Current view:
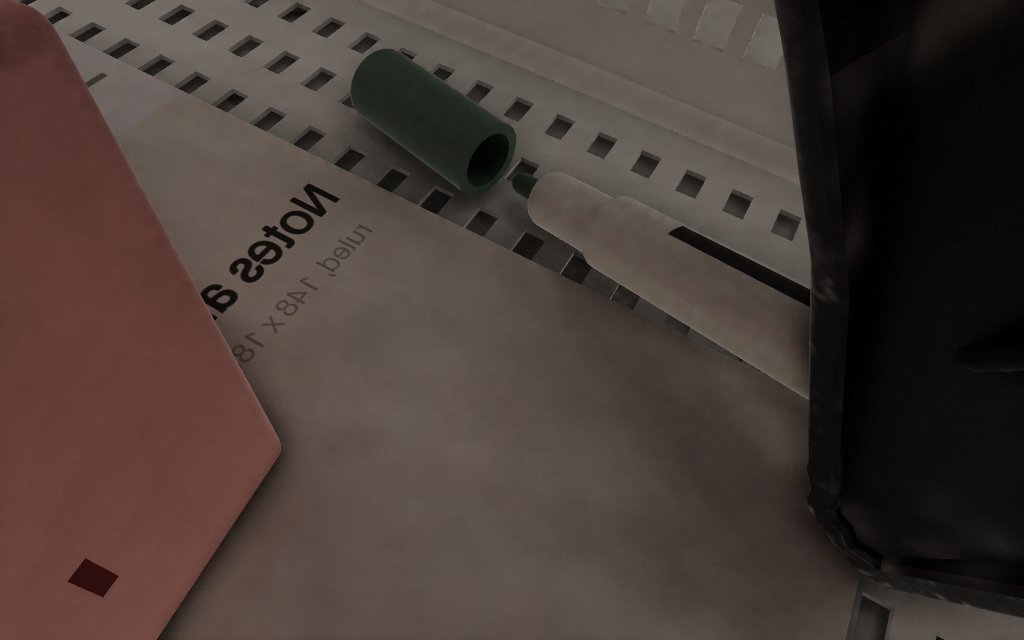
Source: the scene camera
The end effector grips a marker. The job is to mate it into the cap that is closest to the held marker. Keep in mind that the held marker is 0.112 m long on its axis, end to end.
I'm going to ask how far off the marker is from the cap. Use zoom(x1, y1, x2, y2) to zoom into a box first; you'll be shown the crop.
zoom(440, 90, 650, 300)
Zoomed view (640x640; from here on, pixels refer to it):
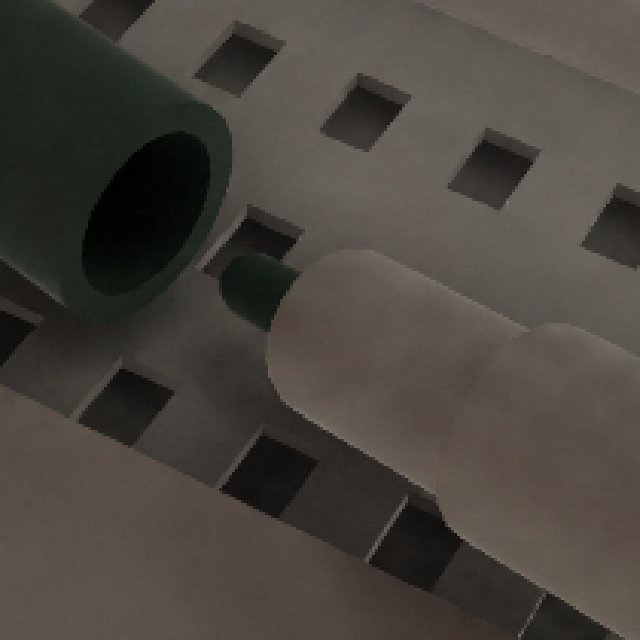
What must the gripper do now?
Swing the marker's tail end 4° toward the bottom of the picture and 15° further from the camera, pivoting on its leading end. Move the marker 0.65 cm nearer to the camera. Then push it straight in.
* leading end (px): [235, 276]
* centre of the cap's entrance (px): [147, 214]
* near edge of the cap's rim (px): [105, 185]
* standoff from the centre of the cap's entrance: 0.32 cm
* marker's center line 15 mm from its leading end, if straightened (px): [428, 412]
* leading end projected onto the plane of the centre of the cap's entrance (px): [196, 248]
